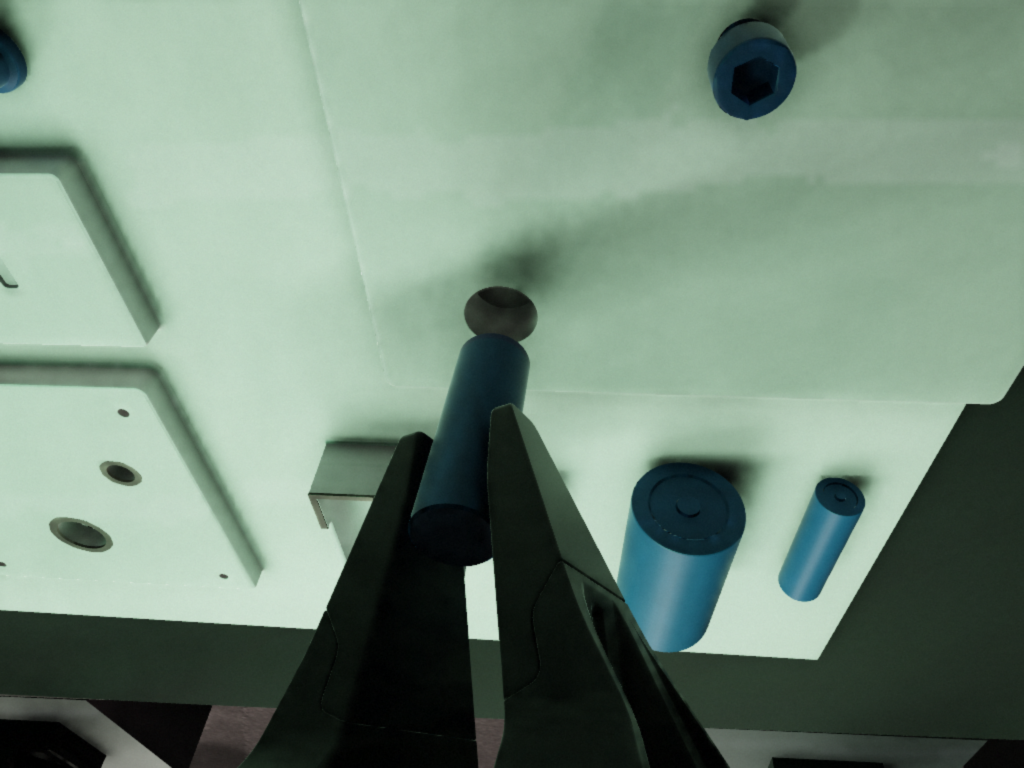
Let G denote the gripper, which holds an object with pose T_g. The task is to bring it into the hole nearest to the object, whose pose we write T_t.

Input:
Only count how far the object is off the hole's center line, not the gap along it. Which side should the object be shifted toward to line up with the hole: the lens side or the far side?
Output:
the lens side

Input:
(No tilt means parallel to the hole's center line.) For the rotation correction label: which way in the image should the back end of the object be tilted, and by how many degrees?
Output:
Right, 3°

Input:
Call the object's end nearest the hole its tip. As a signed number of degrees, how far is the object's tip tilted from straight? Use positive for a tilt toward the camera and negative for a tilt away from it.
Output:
-6°

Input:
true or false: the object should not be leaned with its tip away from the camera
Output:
true

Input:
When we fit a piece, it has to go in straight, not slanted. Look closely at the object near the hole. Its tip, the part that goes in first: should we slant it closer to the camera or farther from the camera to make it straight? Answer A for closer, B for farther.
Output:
A
